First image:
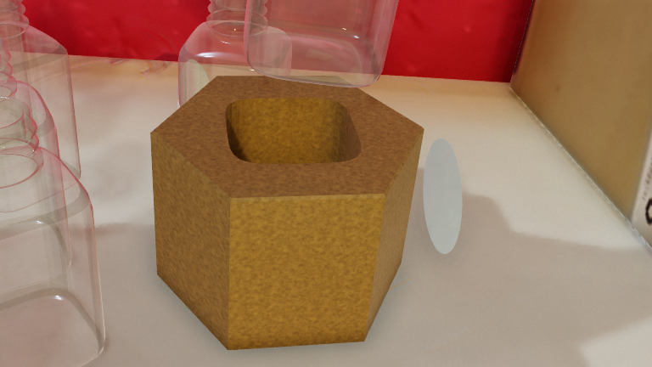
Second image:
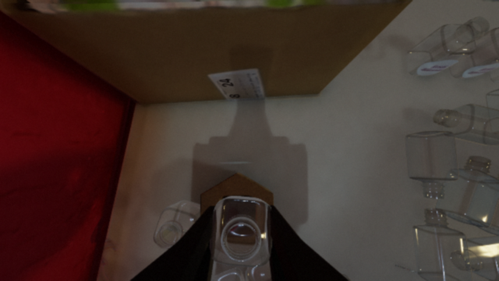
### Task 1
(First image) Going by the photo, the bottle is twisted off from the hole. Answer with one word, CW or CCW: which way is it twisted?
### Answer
CW
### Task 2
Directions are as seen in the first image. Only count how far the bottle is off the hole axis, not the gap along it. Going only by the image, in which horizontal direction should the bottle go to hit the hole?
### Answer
Leftward
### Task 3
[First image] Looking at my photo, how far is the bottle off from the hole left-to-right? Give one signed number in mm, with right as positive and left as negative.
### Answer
+2.9 mm
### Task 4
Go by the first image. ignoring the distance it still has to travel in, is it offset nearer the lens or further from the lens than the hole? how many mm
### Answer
nearer the lens, 4.6 mm
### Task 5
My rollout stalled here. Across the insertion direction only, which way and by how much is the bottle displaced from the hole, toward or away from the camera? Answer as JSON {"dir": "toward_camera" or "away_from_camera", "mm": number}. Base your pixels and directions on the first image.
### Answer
{"dir": "toward_camera", "mm": 4.6}
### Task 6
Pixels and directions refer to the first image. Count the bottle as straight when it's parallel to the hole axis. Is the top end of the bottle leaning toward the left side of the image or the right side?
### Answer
Right side
